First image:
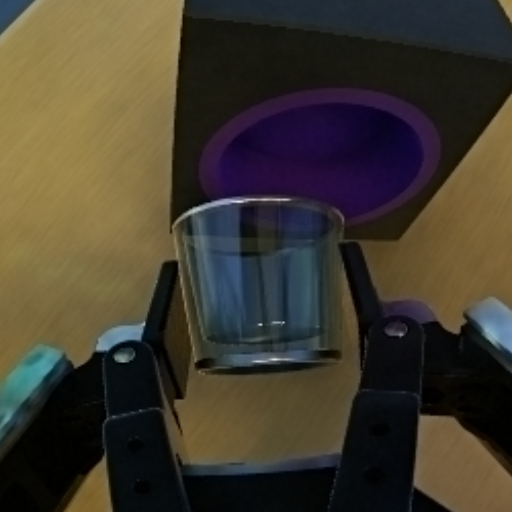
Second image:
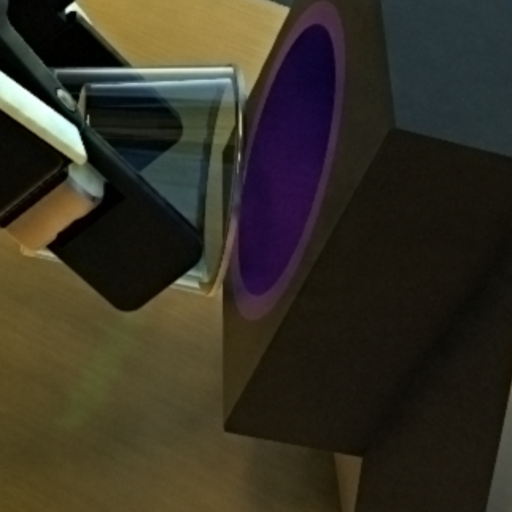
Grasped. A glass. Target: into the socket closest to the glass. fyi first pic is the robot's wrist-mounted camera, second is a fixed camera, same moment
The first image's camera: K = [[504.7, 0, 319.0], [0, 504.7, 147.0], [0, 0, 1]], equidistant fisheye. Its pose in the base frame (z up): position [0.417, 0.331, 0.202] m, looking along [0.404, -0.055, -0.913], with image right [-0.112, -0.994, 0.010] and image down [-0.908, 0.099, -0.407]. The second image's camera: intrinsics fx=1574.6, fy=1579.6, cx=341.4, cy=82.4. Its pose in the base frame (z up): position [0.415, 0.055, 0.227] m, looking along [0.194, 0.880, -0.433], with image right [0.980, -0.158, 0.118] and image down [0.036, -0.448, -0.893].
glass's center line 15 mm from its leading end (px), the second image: [153, 172]
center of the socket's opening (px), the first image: [321, 173]
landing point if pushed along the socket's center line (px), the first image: [257, 214]
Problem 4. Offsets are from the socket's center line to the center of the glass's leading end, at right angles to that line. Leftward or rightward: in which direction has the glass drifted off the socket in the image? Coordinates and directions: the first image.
Leftward
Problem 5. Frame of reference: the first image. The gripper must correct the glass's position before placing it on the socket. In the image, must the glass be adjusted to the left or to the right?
To the right
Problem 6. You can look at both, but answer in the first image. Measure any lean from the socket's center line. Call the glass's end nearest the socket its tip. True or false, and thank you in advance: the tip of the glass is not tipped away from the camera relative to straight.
True
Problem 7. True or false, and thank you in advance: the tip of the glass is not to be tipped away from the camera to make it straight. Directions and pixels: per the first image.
False
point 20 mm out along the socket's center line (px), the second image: [187, 135]
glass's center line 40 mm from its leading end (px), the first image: [269, 368]
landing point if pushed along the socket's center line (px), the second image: [245, 184]
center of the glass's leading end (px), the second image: [223, 179]
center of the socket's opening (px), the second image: [283, 158]
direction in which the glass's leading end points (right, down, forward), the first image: [-0.11, -0.87, 0.48]
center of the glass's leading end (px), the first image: [258, 228]
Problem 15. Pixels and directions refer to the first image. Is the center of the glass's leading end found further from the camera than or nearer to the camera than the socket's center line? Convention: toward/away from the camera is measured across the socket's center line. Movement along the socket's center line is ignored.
further
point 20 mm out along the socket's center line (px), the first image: [331, 241]
